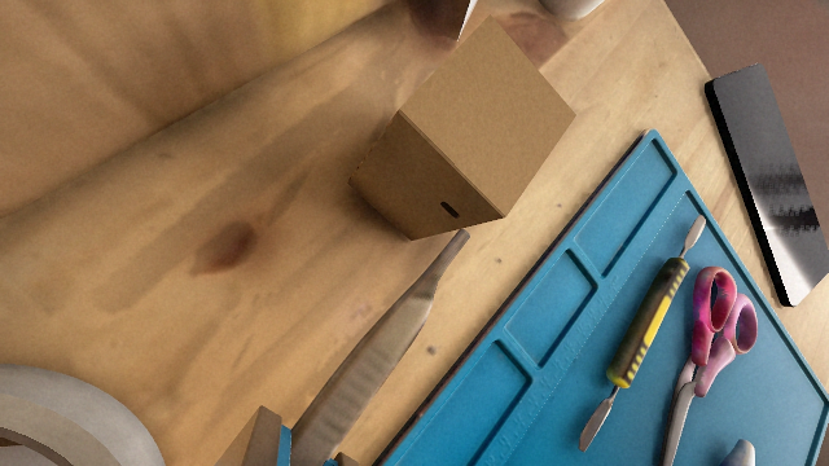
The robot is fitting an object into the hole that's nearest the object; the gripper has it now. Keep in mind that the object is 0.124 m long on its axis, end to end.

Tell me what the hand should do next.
Tilt the object's rear end 7° nearer to the camera, pivoting on its leading end. Shift the object 7 mm to the left and 3 mm further from the camera. Then push it straight in.
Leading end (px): (466, 230)
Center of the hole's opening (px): (450, 210)
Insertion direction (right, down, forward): [0.59, -0.74, 0.32]
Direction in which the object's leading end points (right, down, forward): [0.60, -0.77, 0.19]
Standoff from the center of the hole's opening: 4 mm
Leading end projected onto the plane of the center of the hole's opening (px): (473, 220)
